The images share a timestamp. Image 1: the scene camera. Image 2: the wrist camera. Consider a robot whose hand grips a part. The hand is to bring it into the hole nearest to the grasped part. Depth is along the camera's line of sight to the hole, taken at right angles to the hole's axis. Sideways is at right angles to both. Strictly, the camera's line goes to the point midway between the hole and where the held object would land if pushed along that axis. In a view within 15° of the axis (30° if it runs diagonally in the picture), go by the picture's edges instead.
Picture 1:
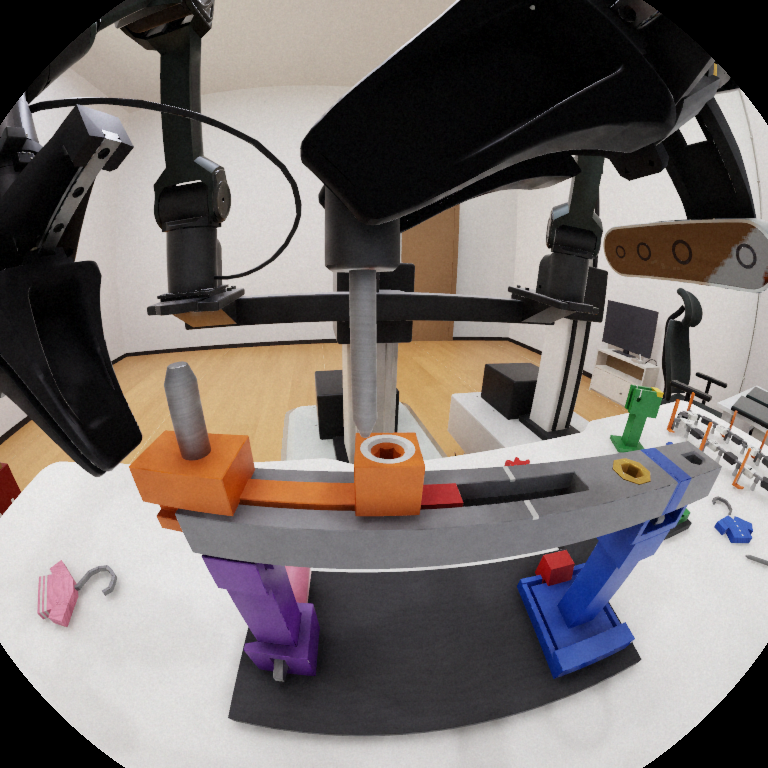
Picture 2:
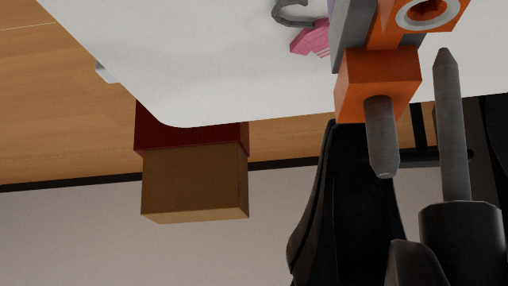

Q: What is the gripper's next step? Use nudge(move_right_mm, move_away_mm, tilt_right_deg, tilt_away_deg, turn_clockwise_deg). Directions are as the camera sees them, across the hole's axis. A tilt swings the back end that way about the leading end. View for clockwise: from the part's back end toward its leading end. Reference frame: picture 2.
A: nudge(-2.2, -7.5, 4, 0, 0)
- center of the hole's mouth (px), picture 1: (387, 448)
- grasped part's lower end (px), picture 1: (365, 436)
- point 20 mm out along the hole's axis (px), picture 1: (390, 378)
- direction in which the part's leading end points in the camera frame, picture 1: [0.00, 0.96, 0.28]
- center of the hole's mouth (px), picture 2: (427, 13)
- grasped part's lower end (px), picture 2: (443, 48)
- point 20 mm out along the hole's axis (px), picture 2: (440, 87)
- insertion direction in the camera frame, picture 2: [-0.03, -0.94, 0.34]
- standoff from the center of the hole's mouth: 6.3 mm
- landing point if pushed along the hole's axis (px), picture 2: (439, 26)
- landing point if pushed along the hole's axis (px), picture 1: (365, 457)

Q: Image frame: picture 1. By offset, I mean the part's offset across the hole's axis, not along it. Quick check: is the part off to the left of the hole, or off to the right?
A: It's off to the left.
